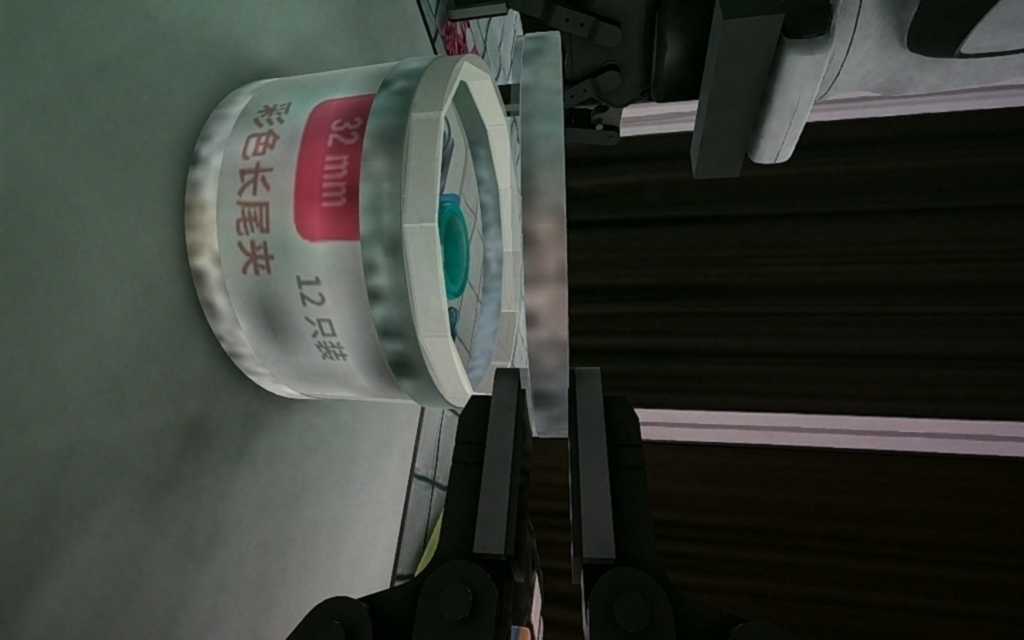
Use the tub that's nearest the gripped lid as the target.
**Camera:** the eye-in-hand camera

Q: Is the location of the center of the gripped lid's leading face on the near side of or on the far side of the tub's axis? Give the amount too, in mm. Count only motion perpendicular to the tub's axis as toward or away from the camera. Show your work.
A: Leading end at (529, 247), tub at (492, 242)
Gap along the axis ≈ 12.8 mm
Pushed straight on, it lands at (485, 249)
Its miss has a component of 7.7 px to the near side
Scale that way ≈ 0.83 px/mm
Offset = 7.7 / 0.83 = 9.3 mm
So: Near side, 9.3 mm
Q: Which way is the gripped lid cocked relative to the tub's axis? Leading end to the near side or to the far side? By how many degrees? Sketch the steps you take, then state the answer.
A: If it were straight, the gripped lid would be seen about 81° from end-on
It's seen about 87° from end-on
Its back end leans 87 - 81 = 6° to the far side, so its leading end points to the near side
So: Near side, 6 degrees
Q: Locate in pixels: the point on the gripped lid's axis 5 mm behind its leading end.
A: (548, 247)
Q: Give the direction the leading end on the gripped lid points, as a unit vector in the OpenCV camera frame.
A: [-0.99, 0.02, 0.10]
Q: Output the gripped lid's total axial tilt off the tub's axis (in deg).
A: 6 degrees
